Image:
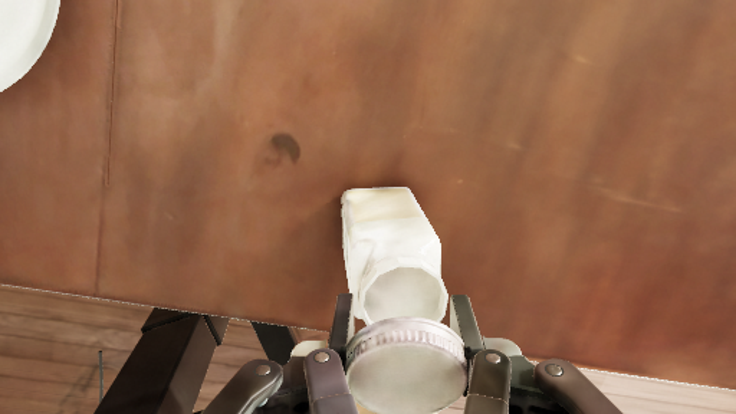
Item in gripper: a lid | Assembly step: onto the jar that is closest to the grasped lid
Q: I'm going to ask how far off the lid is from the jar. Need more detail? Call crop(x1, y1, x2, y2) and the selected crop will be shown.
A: crop(320, 120, 570, 370)
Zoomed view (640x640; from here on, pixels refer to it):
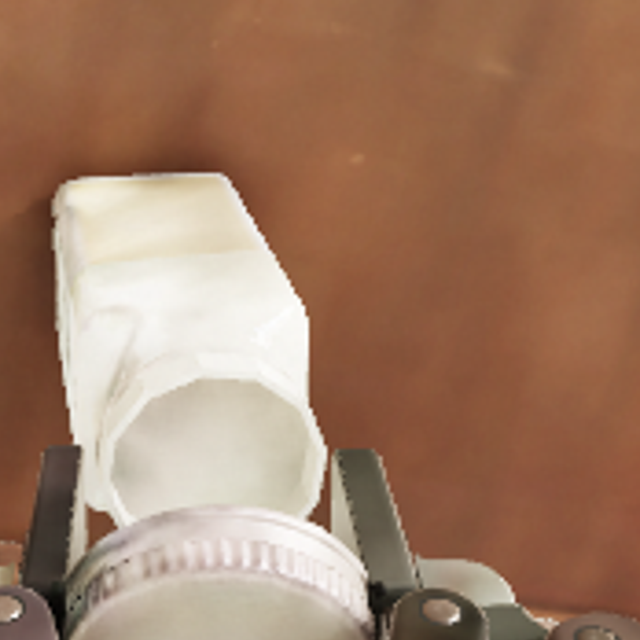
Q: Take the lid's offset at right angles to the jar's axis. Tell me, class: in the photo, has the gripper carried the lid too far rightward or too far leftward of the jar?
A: It has carried it too far leftward.
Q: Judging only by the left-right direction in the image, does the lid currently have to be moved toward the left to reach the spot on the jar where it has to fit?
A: No
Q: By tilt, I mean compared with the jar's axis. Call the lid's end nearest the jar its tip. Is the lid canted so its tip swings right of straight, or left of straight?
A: Right
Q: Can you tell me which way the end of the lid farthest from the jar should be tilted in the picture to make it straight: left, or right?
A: Right
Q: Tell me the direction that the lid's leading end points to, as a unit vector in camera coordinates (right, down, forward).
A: [0.00, -0.57, 0.82]
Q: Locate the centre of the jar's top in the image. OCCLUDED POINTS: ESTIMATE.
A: (214, 471)
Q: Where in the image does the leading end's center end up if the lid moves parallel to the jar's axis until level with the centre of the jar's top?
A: (179, 477)
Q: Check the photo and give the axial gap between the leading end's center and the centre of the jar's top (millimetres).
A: 36.5 mm
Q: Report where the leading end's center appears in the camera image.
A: (215, 612)
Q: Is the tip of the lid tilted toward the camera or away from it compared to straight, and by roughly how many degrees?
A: Toward the camera, 13°
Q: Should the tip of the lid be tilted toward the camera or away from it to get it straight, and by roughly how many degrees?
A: Away from the camera, 13°
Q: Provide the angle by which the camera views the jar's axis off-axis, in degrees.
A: 32°
